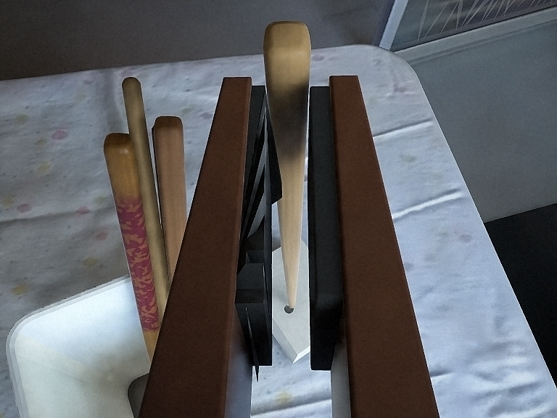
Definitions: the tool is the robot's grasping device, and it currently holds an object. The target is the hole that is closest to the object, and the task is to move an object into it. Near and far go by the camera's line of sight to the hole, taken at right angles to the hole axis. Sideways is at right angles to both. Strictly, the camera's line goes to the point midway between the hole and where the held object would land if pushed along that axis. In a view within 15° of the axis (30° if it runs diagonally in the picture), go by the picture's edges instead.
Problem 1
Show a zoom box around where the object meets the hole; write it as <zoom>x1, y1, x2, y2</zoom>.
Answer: <zoom>240, 250, 340, 350</zoom>
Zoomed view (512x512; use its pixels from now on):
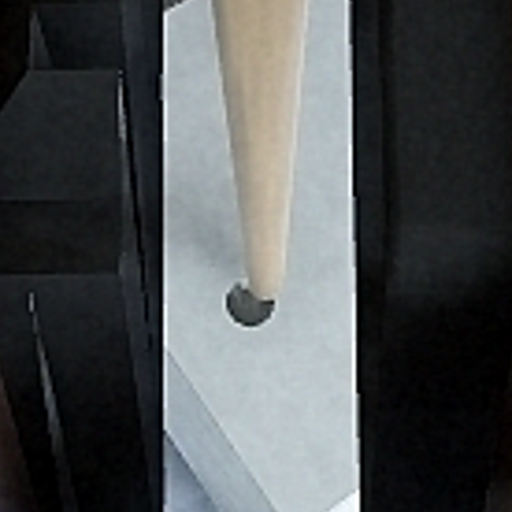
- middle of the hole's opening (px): (250, 302)
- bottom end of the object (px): (265, 283)
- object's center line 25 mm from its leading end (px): (265, 248)
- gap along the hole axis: 3.3 mm
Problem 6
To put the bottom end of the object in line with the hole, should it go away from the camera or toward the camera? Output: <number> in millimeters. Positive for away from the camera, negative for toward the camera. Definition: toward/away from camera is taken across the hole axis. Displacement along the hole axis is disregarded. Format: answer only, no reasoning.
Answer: -2.1
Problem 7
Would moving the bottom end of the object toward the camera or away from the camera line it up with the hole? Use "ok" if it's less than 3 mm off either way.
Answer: ok
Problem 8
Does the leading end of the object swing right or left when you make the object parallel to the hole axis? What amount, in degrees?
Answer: 3° left
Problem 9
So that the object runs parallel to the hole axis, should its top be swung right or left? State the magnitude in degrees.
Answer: 3° right
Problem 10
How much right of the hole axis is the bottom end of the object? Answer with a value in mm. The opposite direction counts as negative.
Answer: 1.0
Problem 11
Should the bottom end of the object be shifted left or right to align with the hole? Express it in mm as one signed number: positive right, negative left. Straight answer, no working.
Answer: -1.0
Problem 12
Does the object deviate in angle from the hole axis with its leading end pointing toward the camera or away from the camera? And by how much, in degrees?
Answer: 8° away
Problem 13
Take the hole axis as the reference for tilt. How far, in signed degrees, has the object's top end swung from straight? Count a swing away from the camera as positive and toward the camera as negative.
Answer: -8°
